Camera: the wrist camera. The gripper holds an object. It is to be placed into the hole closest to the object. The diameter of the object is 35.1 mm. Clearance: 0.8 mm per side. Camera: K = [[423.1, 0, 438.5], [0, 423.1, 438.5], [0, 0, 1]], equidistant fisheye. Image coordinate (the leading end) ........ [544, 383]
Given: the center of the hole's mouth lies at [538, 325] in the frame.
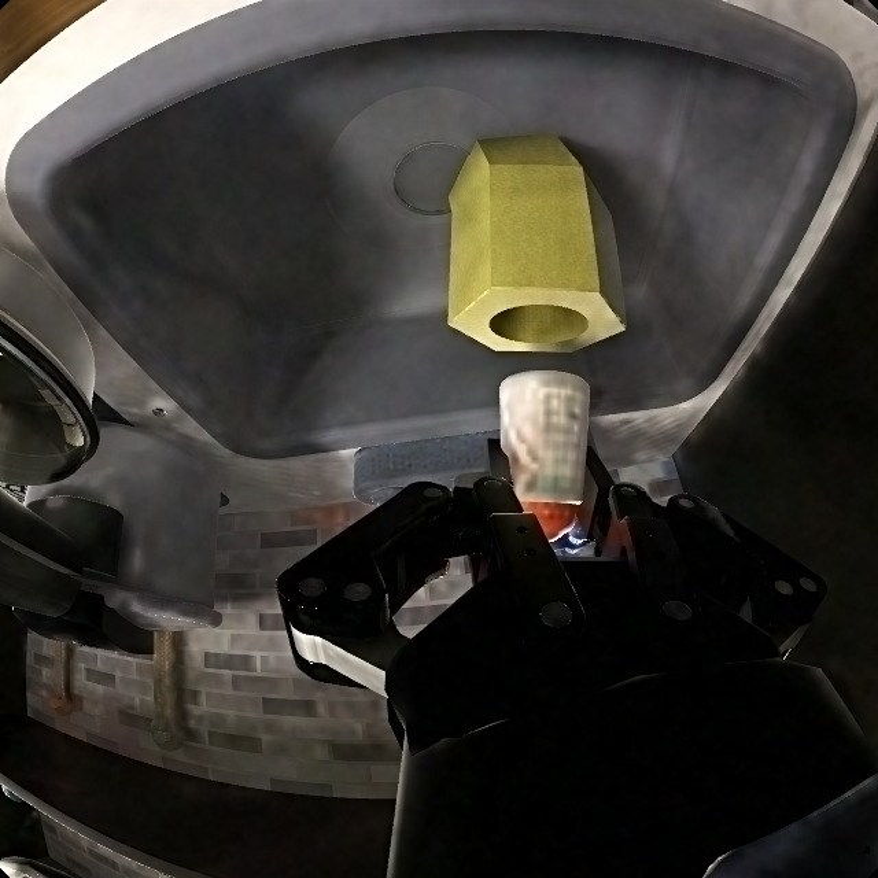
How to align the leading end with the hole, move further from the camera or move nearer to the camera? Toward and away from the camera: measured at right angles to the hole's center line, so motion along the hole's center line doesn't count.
nearer
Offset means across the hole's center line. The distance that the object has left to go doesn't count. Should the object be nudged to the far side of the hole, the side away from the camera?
No
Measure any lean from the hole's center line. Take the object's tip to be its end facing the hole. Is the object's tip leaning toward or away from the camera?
It's leaning away from the camera.
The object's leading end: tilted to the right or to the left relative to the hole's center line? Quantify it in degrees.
1.0° right
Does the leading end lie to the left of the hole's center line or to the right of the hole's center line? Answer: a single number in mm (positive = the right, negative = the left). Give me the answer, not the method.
+1.8
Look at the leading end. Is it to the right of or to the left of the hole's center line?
right
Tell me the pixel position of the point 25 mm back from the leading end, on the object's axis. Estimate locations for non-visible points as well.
[543, 447]
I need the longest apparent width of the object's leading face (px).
87
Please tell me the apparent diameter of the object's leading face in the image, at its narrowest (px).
28
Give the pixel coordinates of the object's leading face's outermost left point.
[501, 382]
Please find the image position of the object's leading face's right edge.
[588, 384]
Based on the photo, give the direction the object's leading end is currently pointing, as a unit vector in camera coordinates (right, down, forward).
[0.07, -0.98, 0.17]
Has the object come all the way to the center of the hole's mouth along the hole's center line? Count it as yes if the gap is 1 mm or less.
no
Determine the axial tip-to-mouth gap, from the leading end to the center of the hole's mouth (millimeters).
17.9
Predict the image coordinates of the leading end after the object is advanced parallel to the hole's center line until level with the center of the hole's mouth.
[543, 340]
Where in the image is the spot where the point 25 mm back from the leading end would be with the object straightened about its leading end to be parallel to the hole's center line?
[544, 447]
